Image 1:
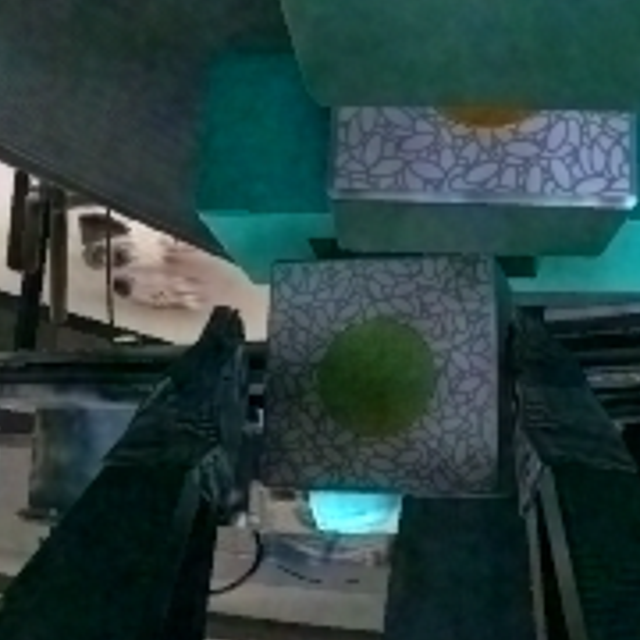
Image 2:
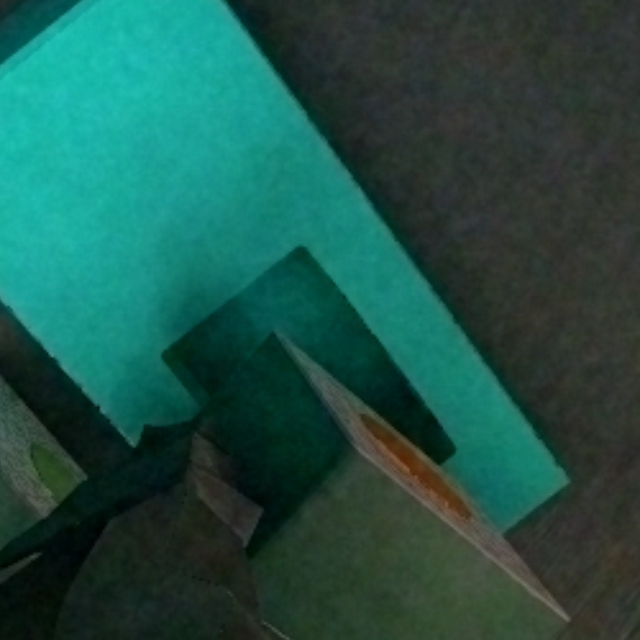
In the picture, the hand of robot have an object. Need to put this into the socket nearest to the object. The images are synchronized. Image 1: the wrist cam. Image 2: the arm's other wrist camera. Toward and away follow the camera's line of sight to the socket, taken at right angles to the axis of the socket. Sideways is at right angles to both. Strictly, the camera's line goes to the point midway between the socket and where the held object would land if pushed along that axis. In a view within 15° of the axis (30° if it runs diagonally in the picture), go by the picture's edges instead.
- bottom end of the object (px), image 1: [395, 271]
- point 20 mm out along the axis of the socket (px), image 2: [357, 471]
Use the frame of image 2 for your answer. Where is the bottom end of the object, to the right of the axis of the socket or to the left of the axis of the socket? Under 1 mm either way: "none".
left
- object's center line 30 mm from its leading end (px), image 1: [390, 452]
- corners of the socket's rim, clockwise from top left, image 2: [156, 356], [303, 241], [461, 449], [325, 553]
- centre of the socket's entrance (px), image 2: [315, 404]
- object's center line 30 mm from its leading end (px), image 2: [386, 578]
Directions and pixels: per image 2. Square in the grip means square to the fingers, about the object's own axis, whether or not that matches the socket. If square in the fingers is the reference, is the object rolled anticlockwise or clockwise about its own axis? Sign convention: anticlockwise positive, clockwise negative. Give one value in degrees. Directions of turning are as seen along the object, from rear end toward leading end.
13
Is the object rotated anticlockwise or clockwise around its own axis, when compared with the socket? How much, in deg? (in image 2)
anticlockwise, 11°
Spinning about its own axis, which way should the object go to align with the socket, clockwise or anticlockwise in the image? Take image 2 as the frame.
It should go clockwise.
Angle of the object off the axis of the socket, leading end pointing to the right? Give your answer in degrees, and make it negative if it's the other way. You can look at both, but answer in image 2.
-1
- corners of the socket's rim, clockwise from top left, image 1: [306, 236], [549, 241], [535, 279], [324, 274]
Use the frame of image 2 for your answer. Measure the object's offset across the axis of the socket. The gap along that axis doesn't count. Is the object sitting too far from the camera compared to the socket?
Yes
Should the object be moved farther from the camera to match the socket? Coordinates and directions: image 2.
No
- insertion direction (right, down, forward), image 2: [-0.22, -0.35, 0.91]
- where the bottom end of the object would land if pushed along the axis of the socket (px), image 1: [395, 251]
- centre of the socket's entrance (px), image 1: [428, 259]
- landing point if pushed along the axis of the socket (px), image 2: [310, 453]
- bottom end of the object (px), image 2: [317, 464]
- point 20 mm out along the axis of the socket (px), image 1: [425, 374]
